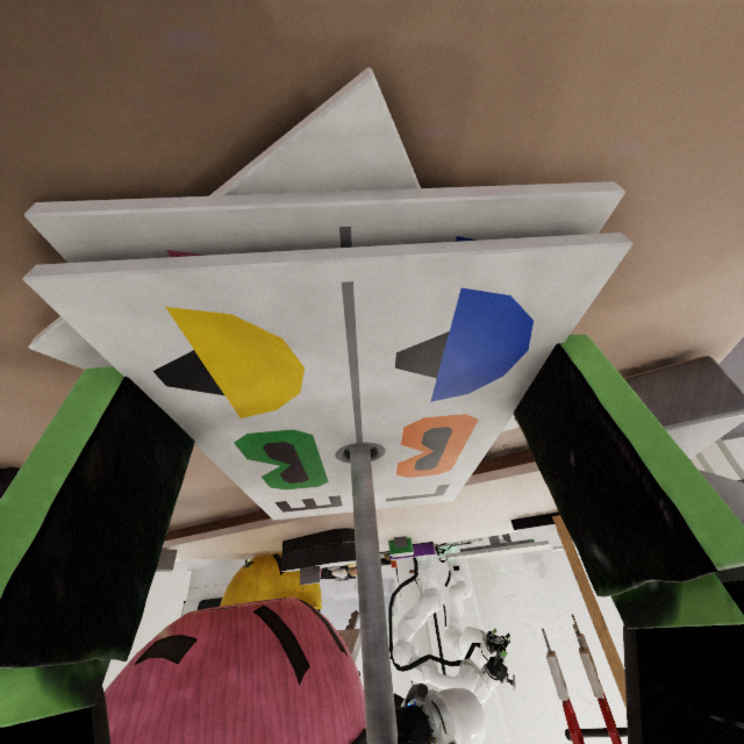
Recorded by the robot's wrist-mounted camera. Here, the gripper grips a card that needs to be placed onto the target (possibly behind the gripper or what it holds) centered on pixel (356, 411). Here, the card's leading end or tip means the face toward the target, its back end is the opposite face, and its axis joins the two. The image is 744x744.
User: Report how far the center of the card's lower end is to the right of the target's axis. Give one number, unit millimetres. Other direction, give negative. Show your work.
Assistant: Leading end at (359, 442), target at (356, 411)
Gap along the axis ≈ 7.1 mm
Pushed straight on, it lands at (357, 417)
Its miss has a component of 0.5 px right
Scale that way ≈ 3.68 px/mm
Offset = 0.5 / 3.68 = 0.1 mm
So: 0.1
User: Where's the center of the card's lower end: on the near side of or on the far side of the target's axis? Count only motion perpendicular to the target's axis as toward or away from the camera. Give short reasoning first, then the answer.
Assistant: Leading end at (359, 442), target at (356, 411)
Gap along the axis ≈ 7.1 mm
Pushed straight on, it lands at (357, 417)
Its miss has a component of 5.8 px to the far side
Scale that way ≈ 1.64 px/mm
Offset = 5.8 / 1.64 = 3.5 mm
So: Far side
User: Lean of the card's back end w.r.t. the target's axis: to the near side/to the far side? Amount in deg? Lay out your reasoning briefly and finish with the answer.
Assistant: If it were straight, the card would be seen about 69° from end-on
It's seen about 64° from end-on
Its back end leans 69 - 64 = 5° to the near side, so its leading end points to the far side
So: 5° to the near side
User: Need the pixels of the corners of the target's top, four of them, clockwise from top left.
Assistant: (13, 211), (632, 188), (446, 463), (271, 480)
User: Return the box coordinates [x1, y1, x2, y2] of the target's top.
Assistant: [13, 188, 632, 480]
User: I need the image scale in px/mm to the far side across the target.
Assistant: 1.7
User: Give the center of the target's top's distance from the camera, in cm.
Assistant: 8.3 cm
